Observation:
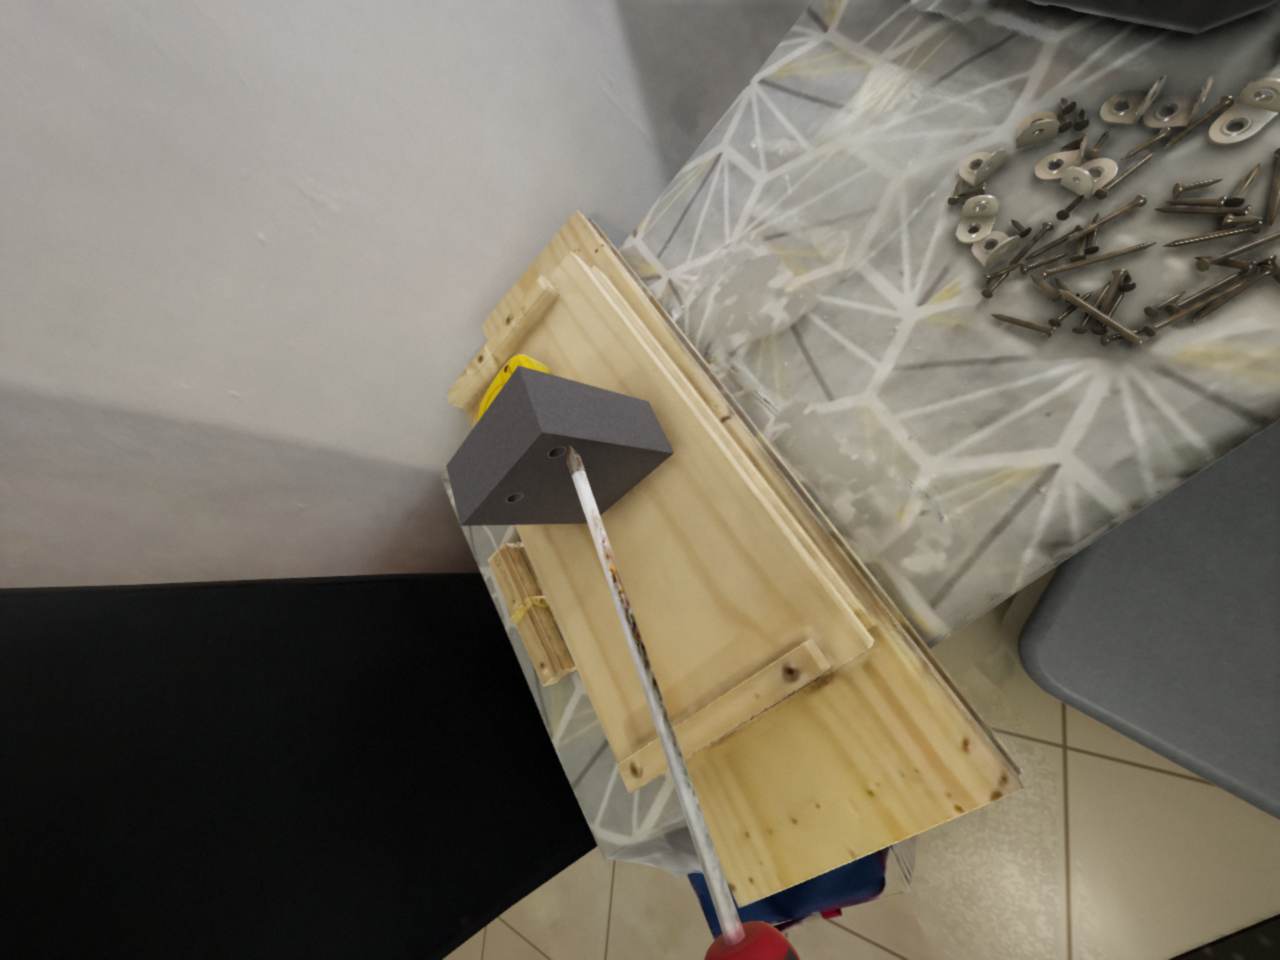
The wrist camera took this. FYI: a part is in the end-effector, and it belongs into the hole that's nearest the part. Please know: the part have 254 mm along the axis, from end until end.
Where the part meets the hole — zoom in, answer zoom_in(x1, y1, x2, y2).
zoom_in(480, 380, 620, 520)
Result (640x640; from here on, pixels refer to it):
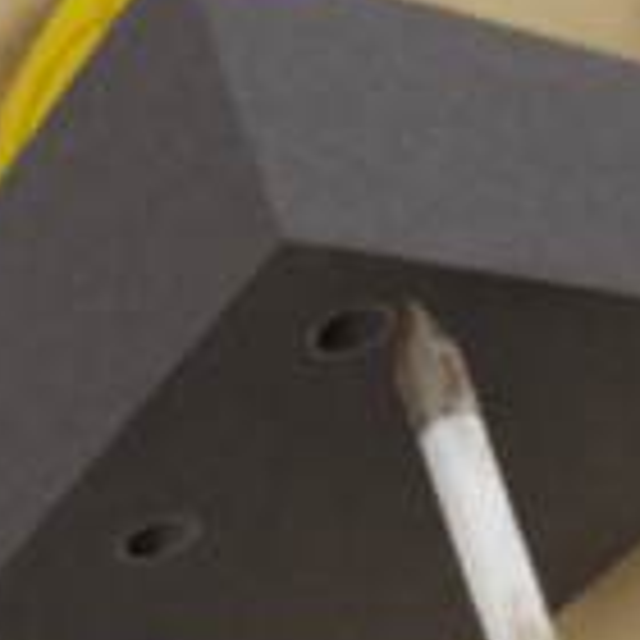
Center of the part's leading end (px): (407, 306)
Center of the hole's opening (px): (351, 330)
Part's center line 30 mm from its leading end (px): (518, 610)
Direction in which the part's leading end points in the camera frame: [-0.36, -0.80, 0.47]
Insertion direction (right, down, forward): [-0.37, -0.84, 0.40]
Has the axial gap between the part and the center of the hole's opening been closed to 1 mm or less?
No
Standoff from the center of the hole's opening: 4.7 mm
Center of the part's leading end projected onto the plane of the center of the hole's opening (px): (390, 261)
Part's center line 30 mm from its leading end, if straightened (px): (526, 621)
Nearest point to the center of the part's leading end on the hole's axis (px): (367, 374)
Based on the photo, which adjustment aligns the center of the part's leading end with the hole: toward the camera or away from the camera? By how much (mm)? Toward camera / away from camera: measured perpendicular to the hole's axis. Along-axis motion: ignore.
Away, 8.4 mm
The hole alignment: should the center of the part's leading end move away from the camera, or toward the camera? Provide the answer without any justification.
Away
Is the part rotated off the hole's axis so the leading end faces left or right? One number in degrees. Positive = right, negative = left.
0.6
